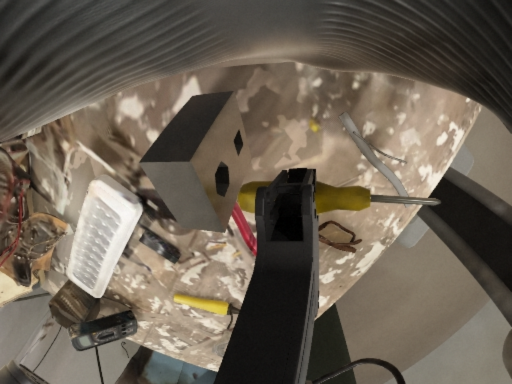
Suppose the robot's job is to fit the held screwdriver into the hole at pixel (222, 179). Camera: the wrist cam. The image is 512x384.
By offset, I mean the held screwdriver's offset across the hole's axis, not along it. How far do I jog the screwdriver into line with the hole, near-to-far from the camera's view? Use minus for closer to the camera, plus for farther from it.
-12 mm
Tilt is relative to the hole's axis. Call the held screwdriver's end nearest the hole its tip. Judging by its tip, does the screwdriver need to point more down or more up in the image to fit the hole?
up
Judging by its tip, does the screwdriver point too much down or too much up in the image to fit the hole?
down
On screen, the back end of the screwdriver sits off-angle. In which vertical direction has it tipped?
Up
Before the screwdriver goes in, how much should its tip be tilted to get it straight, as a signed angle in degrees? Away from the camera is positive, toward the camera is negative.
-4°
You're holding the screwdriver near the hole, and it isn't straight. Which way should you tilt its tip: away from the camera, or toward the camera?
toward
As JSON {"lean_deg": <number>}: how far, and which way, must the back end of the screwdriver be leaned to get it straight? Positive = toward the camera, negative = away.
{"lean_deg": -4}
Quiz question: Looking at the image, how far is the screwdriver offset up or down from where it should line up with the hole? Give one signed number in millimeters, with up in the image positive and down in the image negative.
-14 mm
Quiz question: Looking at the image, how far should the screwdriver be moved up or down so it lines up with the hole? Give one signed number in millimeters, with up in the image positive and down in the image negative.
+14 mm
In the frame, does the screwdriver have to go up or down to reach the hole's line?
It has to go up in the frame.
